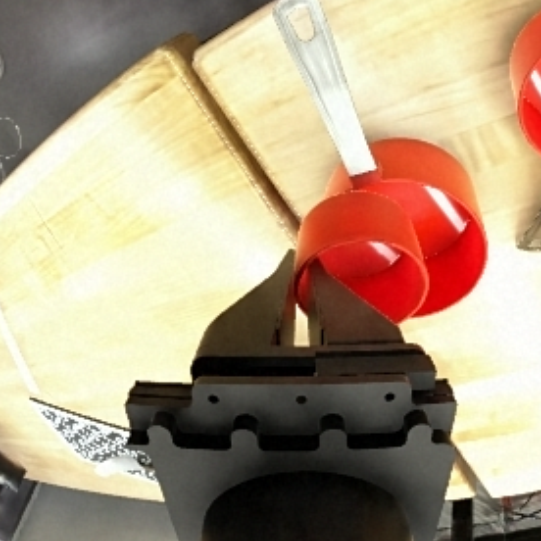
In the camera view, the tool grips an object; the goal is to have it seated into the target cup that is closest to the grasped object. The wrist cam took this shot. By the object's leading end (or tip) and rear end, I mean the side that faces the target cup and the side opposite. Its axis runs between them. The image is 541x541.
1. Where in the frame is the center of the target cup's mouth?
(398, 257)

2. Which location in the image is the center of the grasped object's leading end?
(355, 236)

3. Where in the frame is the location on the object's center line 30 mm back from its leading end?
(360, 282)

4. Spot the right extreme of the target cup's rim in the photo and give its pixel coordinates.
(482, 266)

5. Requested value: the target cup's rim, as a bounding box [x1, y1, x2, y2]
[313, 183, 484, 316]

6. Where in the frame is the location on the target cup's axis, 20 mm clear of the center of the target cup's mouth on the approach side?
(397, 286)

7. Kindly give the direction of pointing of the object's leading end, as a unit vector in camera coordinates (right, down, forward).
[-0.03, -0.65, 0.76]

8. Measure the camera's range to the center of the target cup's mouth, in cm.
21.9 cm

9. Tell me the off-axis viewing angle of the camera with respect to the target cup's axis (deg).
40 degrees

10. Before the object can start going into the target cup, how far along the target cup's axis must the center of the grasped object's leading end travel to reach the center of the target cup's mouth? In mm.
9.1 mm

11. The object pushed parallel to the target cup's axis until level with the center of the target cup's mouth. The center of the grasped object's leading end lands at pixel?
(357, 224)

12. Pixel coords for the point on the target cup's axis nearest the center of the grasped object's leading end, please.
(397, 270)

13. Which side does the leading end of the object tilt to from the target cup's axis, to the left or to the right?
Left

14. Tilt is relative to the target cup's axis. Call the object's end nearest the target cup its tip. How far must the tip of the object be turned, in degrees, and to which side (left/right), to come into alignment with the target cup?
10 degrees, right

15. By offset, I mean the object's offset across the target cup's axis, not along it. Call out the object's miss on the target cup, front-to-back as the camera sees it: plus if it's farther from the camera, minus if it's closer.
-17.6 mm

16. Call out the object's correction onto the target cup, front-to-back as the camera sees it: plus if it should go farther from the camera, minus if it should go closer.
+17.6 mm

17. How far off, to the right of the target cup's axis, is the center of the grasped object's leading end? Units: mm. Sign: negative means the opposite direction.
-20.7

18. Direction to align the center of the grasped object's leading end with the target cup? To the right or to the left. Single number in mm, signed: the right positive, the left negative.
+20.7

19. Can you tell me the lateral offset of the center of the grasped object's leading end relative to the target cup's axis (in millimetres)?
27.2 mm
